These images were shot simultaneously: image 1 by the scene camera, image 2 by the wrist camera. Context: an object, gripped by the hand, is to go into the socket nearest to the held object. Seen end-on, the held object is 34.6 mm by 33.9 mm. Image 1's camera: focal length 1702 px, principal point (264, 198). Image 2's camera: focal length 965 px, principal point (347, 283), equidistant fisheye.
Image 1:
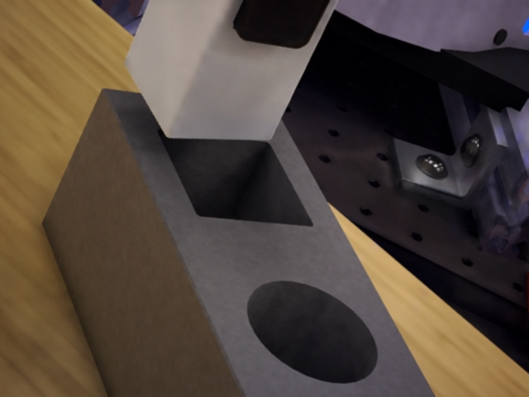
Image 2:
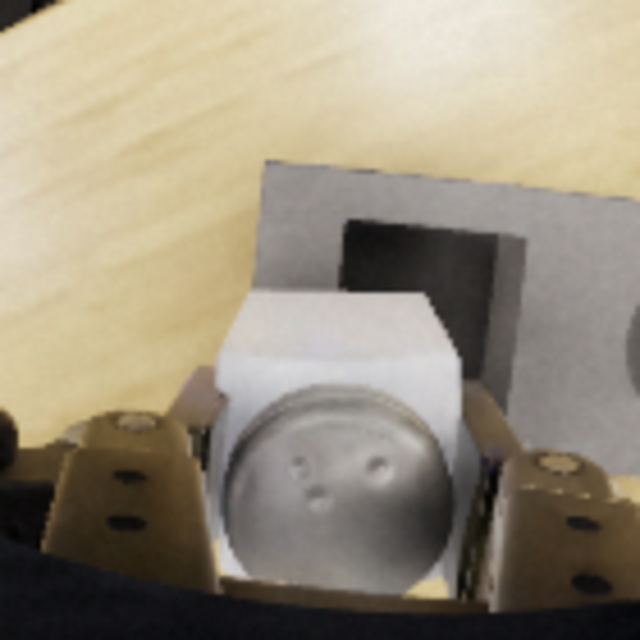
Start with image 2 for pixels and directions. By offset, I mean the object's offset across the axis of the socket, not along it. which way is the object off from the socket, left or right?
left
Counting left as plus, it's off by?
18.8 mm
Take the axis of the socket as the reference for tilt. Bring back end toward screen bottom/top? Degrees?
Toward screen top, 2°
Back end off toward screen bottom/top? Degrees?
Toward screen bottom, 2°
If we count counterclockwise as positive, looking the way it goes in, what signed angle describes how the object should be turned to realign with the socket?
-5°
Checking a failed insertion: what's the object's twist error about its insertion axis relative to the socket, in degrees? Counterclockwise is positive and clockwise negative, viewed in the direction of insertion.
5°
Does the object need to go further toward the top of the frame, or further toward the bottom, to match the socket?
Further toward the top
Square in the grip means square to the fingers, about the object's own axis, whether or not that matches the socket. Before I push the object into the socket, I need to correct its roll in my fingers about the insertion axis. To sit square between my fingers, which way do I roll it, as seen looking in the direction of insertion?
Clockwise
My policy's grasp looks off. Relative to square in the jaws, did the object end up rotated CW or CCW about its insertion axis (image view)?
CCW
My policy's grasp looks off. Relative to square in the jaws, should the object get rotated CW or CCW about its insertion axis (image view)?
CW
